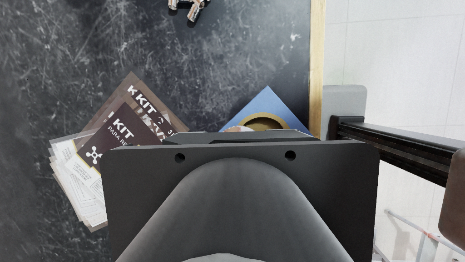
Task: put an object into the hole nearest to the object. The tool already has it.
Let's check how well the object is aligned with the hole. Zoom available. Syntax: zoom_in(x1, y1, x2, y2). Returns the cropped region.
zoom_in(150, 60, 320, 230)
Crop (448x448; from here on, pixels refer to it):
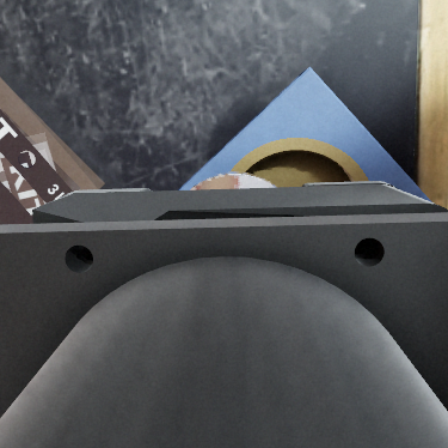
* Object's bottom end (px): [234, 238]
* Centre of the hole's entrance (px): [295, 218]
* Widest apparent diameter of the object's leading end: 133 px
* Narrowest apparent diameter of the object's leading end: 130 px
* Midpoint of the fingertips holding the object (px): [233, 252]
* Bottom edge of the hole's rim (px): [293, 283]
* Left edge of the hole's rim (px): [226, 216]
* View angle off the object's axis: 12°
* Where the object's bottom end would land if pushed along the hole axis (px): [236, 227]
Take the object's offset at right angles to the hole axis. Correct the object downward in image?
No
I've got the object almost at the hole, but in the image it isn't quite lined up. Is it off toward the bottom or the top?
bottom
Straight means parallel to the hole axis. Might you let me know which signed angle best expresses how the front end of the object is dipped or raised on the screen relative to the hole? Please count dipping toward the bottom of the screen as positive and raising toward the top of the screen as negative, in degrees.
+5°
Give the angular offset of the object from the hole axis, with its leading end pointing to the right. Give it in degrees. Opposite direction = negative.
-1
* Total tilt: 5°
